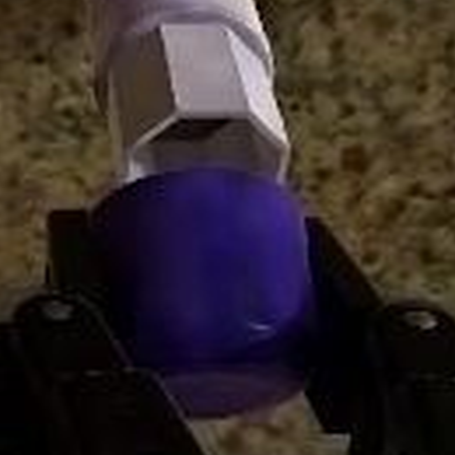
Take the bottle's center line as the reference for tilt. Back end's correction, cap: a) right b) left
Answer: a

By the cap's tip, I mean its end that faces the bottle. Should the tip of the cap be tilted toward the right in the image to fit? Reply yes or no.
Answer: no

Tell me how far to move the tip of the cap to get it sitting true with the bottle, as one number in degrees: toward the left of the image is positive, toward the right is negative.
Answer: 5.3°

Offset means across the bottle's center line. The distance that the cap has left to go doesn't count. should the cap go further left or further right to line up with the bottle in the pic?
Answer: further right

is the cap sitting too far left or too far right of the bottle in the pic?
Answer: too far left

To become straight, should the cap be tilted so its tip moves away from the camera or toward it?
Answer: It should be tilted so its tip moves away from the camera.

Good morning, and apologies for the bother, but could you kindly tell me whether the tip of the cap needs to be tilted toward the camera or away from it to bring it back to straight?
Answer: Away
